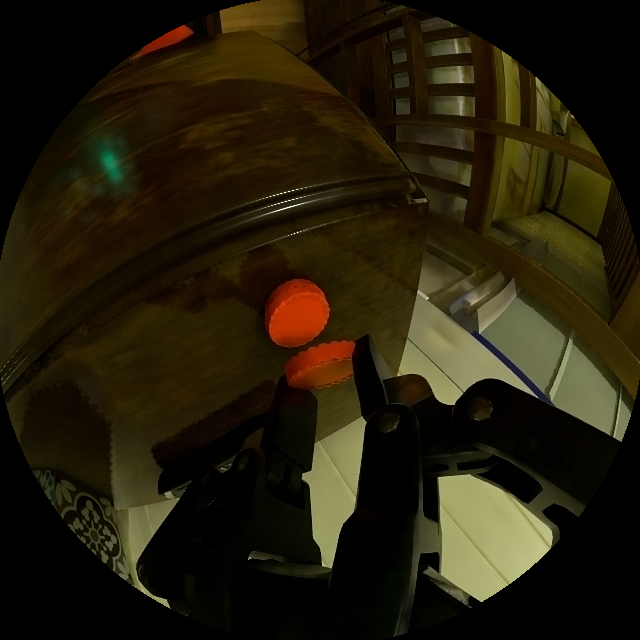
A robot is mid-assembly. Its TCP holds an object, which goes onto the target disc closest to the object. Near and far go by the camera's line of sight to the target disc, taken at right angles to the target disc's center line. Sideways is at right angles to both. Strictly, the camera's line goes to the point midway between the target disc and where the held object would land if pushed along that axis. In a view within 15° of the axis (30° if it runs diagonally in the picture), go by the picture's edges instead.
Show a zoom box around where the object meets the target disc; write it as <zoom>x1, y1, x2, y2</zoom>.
<zoom>210, 250, 370, 410</zoom>
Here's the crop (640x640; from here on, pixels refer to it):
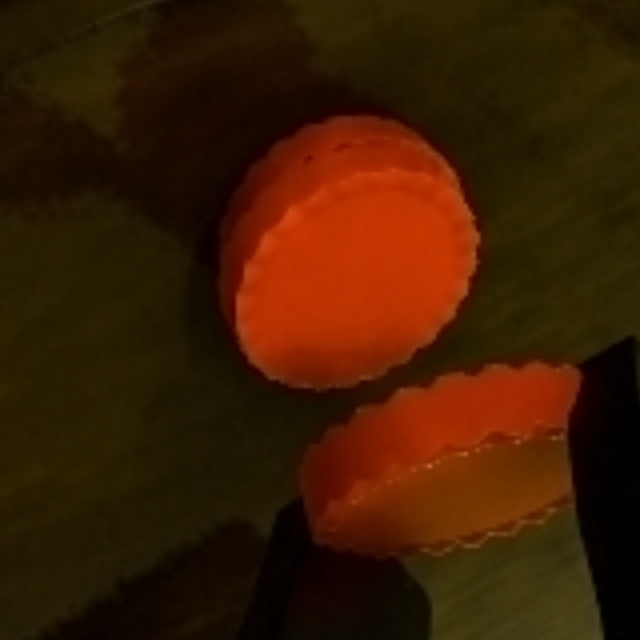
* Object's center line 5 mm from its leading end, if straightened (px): (479, 475)
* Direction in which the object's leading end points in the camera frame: [-0.26, -0.81, 0.52]
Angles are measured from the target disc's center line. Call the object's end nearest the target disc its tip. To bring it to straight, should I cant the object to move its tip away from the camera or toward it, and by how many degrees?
Tip away from the camera, 11.0°
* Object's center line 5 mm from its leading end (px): (467, 486)
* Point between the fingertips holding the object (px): (495, 489)
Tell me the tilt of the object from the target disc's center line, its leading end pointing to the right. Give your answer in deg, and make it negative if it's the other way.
18.0
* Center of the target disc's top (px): (363, 289)
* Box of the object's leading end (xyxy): [298, 359, 604, 503]
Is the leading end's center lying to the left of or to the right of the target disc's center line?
Left
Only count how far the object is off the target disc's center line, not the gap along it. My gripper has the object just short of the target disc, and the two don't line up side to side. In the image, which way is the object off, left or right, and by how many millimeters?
Left, 2 mm
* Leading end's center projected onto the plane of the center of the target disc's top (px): (351, 296)
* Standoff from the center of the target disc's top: 25 mm
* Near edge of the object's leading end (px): (399, 387)
